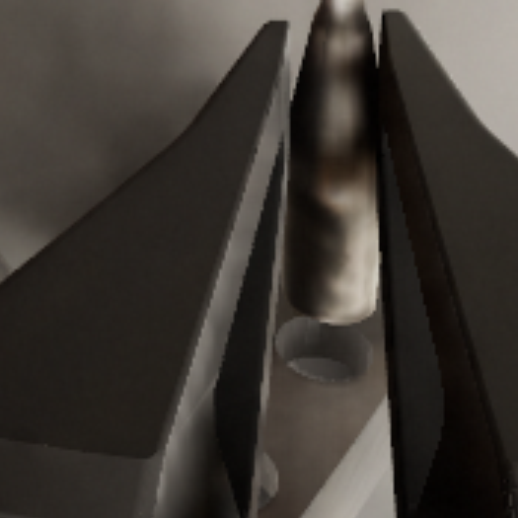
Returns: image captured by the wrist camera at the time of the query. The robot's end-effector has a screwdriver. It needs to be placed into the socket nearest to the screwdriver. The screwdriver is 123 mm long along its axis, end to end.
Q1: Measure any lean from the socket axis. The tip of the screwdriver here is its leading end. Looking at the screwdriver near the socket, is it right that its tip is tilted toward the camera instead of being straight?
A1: Yes
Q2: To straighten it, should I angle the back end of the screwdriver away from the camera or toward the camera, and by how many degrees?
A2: Toward the camera, 5 degrees
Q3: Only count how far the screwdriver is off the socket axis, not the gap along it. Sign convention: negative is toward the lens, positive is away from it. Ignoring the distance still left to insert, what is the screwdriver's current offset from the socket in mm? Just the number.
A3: 5
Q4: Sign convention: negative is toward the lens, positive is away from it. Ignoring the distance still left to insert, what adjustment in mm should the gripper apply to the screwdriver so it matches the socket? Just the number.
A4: -5
